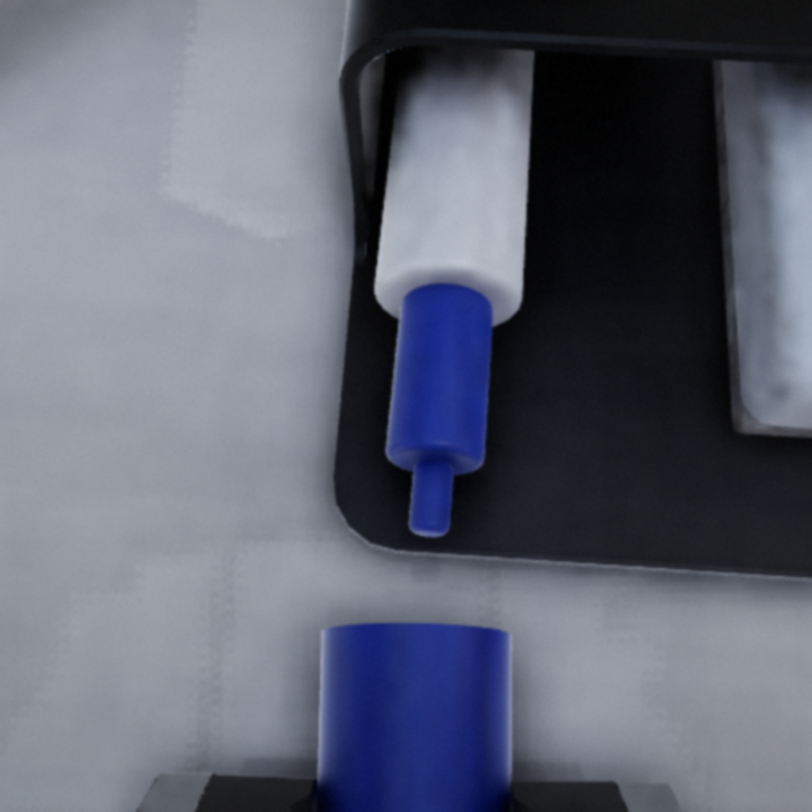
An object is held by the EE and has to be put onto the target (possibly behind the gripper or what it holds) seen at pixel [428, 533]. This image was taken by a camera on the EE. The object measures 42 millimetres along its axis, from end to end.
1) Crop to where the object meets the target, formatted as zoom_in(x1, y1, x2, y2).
zoom_in(250, 342, 720, 812)
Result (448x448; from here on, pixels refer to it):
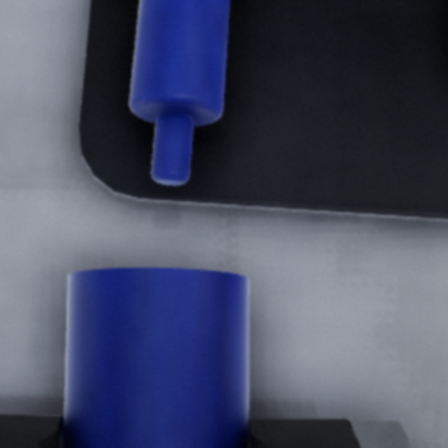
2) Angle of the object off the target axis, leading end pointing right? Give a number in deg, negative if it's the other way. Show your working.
Leading end at (158,278)
10 mm back along its center line: (156,380)
If it were straight, that would be at (151,379)
The difference has a component of 5.3 px right
At about 9.89 px/mm, that's 5.3 / 9.89 = 0.5 mm
Its rear end leans asin(0.5 / 10) = 3° that way, so its leading end points left
Answer: -3
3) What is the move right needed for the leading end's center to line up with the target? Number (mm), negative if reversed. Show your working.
Leading end at (158,278), target at (169,182)
Gap along the axis ≈ 10.9 mm
Pushed straight on, it lands at (165,176)
Its miss has a component of 5.0 px left
Scale that way ≈ 8.99 px/mm
Offset = 5.0 / 8.99 = 0.6 mm
Answer: 0.6
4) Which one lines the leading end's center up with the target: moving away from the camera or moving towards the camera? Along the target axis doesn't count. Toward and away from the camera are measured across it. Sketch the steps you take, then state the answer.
Leading end at (158,278), target at (169,182)
Gap along the axis ≈ 10.9 mm
Pushed straight on, it lands at (165,176)
Its miss has a component of 5.7 px towards the camera
Scale that way ≈ 1.87 px/mm
Offset = 5.7 / 1.87 = 3.0 mm
Answer: Away
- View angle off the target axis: 78°
